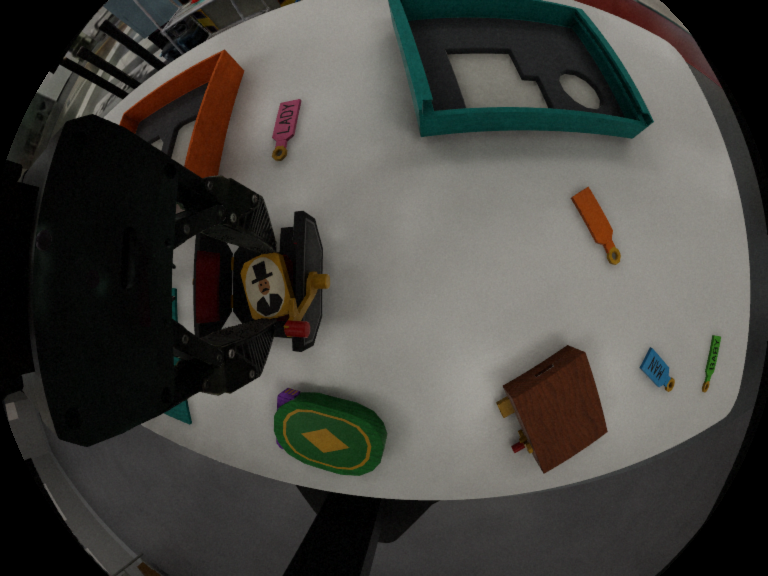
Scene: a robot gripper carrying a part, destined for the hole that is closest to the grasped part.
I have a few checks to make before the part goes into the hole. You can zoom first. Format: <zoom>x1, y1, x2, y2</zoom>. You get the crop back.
<zoom>210, 220, 340, 350</zoom>
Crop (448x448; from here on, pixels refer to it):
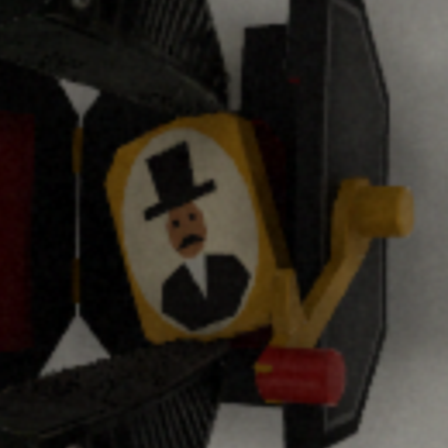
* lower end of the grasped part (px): (204, 231)
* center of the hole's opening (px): (205, 233)
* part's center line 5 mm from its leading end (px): (192, 231)
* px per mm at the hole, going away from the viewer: 3.7
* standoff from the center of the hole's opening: 3.5 mm
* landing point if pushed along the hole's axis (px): (213, 231)
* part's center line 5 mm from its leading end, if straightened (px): (192, 231)
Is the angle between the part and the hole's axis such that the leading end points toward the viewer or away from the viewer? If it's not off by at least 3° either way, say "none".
none
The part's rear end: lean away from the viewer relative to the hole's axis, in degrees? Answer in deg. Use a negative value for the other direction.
1.1
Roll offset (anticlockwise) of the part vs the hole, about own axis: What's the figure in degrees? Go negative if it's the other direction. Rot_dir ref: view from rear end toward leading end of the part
19.5
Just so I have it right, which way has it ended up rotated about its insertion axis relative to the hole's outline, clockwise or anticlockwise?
Anticlockwise
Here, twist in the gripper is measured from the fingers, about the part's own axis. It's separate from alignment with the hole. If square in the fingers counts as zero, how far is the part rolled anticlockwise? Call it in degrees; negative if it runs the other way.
19.7
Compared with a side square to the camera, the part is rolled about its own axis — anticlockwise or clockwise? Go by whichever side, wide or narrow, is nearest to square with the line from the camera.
anticlockwise
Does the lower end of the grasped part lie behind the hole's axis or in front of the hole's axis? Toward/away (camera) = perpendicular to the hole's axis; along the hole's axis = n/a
in front
